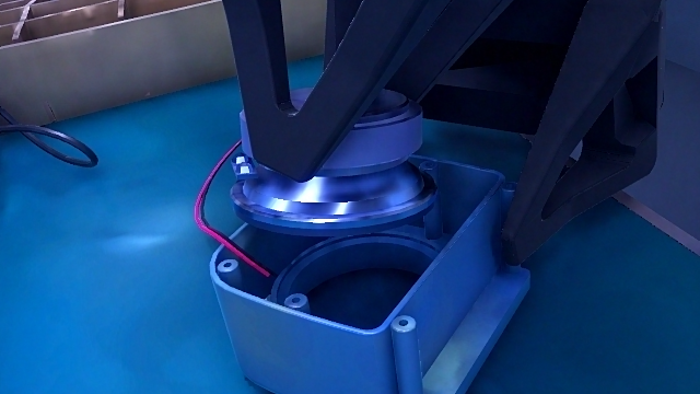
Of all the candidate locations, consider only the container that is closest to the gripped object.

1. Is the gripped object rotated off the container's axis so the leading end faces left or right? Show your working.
Leading end at [334, 199]
10 mm back along its center line: [333, 161]
If it were straight, that would be at [329, 165]
The difference has a component of 4.3 px right
At about 3.95 px/mm, that's 4.3 / 3.95 = 1.1 mm
Its back end leans asin(1.1 / 10) = 6° that way, so its leading end points left
So: left

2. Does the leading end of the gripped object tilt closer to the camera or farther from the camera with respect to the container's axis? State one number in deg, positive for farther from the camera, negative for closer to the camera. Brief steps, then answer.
Leading end at [334, 199]
10 mm back along its center line: [333, 161]
If it were straight, that would be at [329, 165]
The difference has a component of 3.9 px farther from the camera
At about 1.87 px/mm, that's 3.9 / 1.87 = 2.1 mm
Its back end leans asin(2.1 / 10) = 12° that way, so its leading end points closer to the camera
So: -12

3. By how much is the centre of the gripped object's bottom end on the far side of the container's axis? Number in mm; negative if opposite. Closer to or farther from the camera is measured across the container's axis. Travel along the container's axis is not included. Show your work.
Leading end at [334, 199], container at [355, 220]
Gap along the axis ≈ 12.9 mm
Pushed straight in, it lands at [340, 239]
Its miss has a component of 16.8 px closer to the camera
Scale that way ≈ 2.03 px/mm
Offset = 16.8 / 2.03 = 8.3 mm
So: -8.3

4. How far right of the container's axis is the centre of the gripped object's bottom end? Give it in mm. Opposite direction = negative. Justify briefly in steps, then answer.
Leading end at [334, 199], container at [355, 220]
Gap along the axis ≈ 12.9 mm
Pushed straight in, it lands at [340, 239]
Its miss has a component of 17.5 px left
Scale that way ≈ 3.66 px/mm
Offset = 17.5 / 3.66 = 4.8 mm
So: -4.8
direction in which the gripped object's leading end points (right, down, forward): [0.02, 0.95, 0.32]
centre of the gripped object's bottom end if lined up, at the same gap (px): [349, 180]
